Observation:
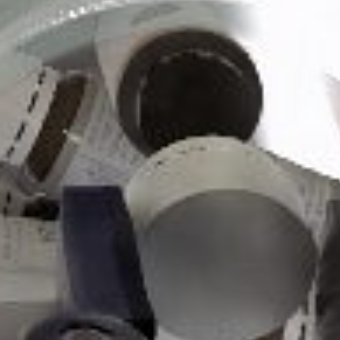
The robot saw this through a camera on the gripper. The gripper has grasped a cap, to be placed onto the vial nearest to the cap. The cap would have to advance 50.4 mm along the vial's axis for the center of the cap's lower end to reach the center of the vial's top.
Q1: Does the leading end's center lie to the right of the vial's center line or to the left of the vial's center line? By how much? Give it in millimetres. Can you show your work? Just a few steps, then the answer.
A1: Leading end at [206, 210], vial at [197, 113]
Gap along the axis ≈ 50.4 mm
Pushed straight on, it lands at [162, 114]
Its miss has a component of 34.5 px to the left
Scale that way ≈ 6.43 px/mm
Offset = 34.5 / 6.43 = 5.4 mm
So: left, 5.4 mm
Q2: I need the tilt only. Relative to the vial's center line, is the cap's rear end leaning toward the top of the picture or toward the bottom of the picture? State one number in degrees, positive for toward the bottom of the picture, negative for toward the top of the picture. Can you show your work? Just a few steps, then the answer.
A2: Leading end at [206, 210]
10 mm back along its center line: [218, 253]
If it were straight, that would be at [218, 236]
The difference has a component of 17.8 px toward the bottom of the picture
At about 8.29 px/mm, that's 17.8 / 8.29 = 2.1 mm
Its rear end leans asin(2.1 / 10) = 12° that way, so its leading end points toward the top of the picture
So: 12
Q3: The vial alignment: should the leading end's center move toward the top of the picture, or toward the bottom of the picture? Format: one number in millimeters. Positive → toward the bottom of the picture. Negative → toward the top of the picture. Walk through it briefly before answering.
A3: Leading end at [206, 210], vial at [197, 113]
Gap along the axis ≈ 50.4 mm
Pushed straight on, it lands at [162, 114]
Its miss has a component of 1.6 px toward the bottom of the picture
Scale that way ≈ 6.2 px/mm
Offset = 1.6 / 6.2 = 0.3 mm
So: -0.3
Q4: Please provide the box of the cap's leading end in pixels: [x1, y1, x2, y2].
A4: [122, 136, 292, 282]
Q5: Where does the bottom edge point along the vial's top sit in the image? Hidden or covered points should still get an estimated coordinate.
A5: [194, 170]
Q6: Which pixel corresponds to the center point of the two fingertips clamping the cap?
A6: [207, 265]
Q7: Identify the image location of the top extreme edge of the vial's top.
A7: [199, 56]
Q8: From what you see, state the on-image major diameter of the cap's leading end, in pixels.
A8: 171 px
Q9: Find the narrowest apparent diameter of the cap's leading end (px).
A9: 146 px
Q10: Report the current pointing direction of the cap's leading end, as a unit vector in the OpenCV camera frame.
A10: [0.06, -0.40, 0.92]
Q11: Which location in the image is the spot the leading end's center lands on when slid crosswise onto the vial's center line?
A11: [251, 209]
